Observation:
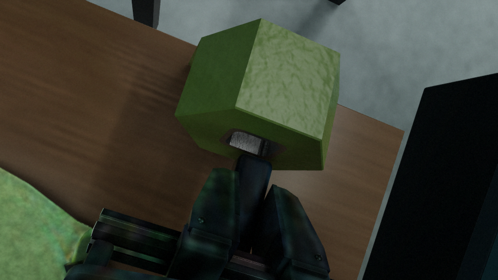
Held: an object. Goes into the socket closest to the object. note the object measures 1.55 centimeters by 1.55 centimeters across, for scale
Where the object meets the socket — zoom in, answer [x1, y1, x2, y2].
[160, 80, 300, 220]
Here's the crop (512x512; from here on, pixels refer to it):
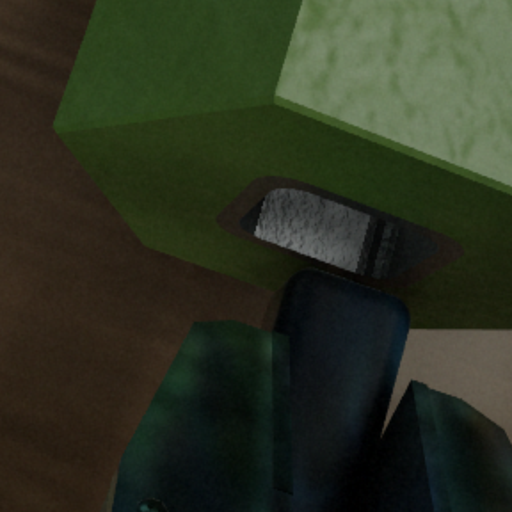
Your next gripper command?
Roll the object 4° clockwise, as seen from its rear end. Move the object 3 mm to the left and 13 mm toward the viewer. Then guide it straight in.
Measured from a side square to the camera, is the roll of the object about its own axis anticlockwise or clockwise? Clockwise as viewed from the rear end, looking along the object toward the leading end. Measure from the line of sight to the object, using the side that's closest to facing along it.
Clockwise
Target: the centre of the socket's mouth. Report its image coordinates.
(335, 236)
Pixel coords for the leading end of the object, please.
(343, 291)
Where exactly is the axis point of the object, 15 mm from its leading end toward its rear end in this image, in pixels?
(310, 410)
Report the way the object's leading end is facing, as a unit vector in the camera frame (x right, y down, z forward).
[0.26, -0.91, 0.33]
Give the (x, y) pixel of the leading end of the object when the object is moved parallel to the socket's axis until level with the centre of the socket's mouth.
(348, 274)
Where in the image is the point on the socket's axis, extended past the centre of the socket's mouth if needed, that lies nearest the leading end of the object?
(330, 254)
